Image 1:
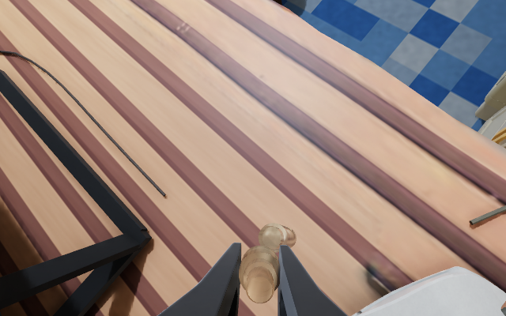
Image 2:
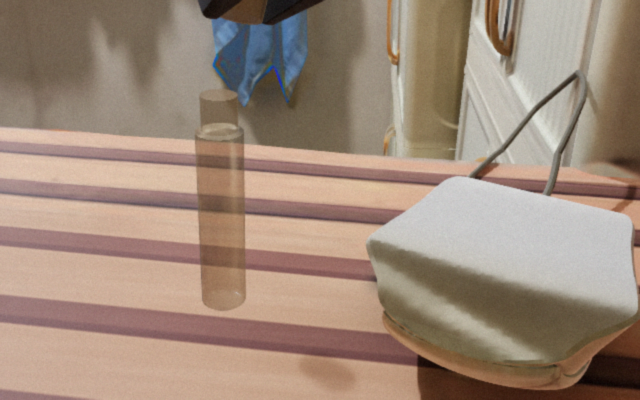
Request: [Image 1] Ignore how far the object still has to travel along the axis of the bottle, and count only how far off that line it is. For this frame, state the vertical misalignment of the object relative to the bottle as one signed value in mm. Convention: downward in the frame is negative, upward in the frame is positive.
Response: -10 mm

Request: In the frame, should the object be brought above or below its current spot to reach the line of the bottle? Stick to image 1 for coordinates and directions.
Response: Above

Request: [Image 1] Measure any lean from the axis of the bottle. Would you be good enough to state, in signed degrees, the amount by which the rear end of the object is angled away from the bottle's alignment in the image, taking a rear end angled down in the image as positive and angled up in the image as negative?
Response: +8°

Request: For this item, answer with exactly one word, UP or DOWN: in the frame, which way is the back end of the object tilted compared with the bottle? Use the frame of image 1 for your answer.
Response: DOWN

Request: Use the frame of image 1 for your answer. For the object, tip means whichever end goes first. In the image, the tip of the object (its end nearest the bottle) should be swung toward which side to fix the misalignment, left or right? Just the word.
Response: right

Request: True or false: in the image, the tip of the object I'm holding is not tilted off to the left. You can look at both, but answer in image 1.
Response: False
